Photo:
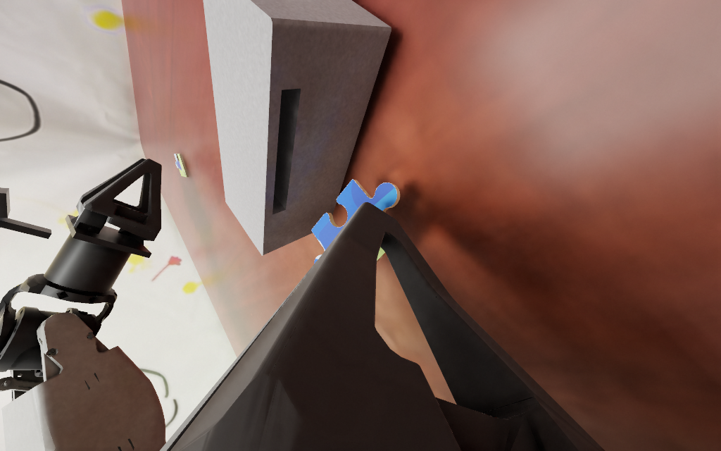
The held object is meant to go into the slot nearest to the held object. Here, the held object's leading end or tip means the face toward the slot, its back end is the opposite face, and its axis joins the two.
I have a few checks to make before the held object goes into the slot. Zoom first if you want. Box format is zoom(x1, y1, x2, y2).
zoom(140, 20, 440, 320)
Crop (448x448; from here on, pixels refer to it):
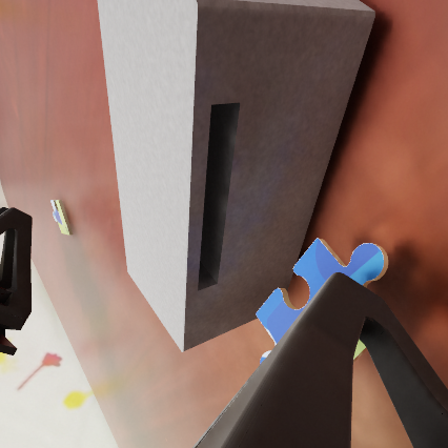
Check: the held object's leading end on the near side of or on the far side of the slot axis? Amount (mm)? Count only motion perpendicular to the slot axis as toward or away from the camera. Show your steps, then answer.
Leading end at (287, 277), slot at (215, 213)
Gap along the axis ≈ 14.2 mm
Pushed straight in, it lands at (258, 243)
Its miss has a component of 50.2 px to the far side
Scale that way ≈ 2.38 px/mm
Offset = 50.2 / 2.38 = 21.1 mm
So: Far side, 21.1 mm
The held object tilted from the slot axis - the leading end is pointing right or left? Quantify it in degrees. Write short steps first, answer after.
Leading end at (287, 277)
10 mm back along its center line: (308, 305)
If it were straight, that would be at (309, 303)
The difference has a component of 2.3 px left
At about 3.82 px/mm, that's 2.3 / 3.82 = 0.6 mm
Its back end leans asin(0.6 / 10) = 3° that way, so its leading end points right
So: Right, 3 degrees
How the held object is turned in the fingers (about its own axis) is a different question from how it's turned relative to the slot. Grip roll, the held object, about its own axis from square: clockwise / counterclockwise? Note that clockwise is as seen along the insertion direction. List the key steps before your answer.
Across its leading end, its midline runs from (258, 313) to (320, 237)
Square in the fingers, that would run from (261, 313) to (317, 237)
So it's rolled about 5° clockwise
So: Clockwise
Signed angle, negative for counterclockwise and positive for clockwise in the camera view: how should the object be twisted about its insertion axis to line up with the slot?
-27°
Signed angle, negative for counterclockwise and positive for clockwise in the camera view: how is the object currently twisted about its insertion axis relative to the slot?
27°
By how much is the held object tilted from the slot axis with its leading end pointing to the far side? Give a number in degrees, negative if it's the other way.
0
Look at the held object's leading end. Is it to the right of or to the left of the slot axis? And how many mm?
Right, 3.3 mm
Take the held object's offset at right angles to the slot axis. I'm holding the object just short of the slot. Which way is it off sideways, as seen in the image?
Right.
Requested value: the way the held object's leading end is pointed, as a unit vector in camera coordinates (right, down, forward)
[-0.58, -0.74, 0.35]
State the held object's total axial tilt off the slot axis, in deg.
3 degrees
